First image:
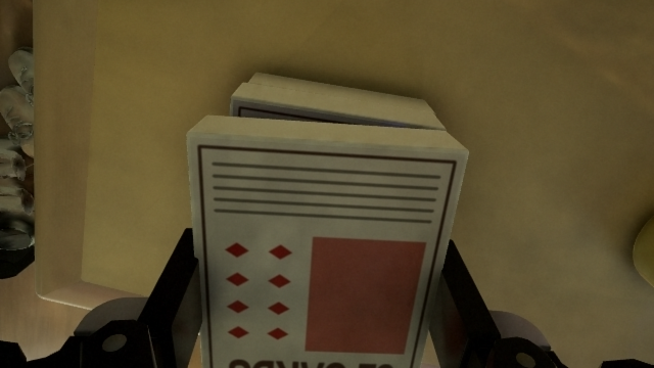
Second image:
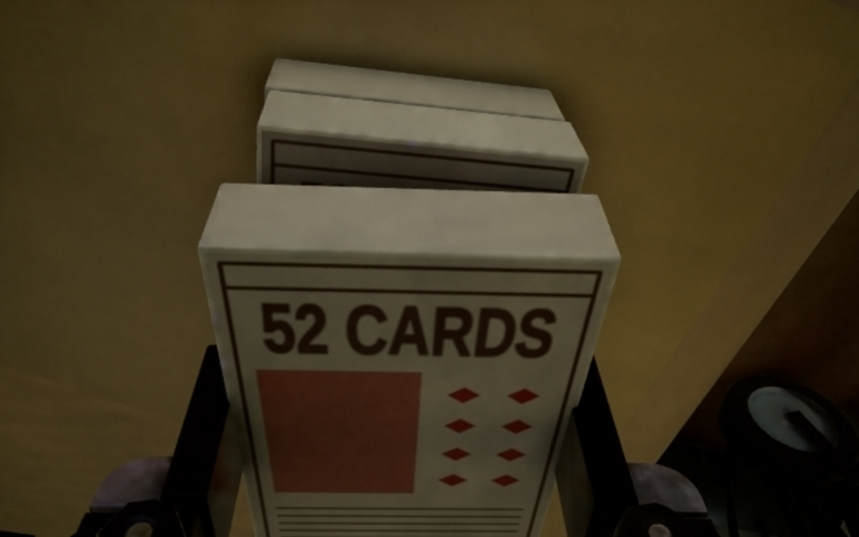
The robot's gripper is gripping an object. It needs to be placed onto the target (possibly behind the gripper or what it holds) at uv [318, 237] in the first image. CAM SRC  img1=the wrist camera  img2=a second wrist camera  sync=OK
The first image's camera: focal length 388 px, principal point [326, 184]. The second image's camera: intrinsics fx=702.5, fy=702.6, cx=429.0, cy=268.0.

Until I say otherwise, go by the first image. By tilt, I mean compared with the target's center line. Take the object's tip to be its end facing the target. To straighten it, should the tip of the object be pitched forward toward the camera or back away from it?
The tip should be pitched forward toward the camera.

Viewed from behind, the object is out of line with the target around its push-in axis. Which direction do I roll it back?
Clockwise

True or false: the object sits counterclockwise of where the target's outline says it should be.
True.

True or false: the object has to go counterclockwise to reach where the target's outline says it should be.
False.
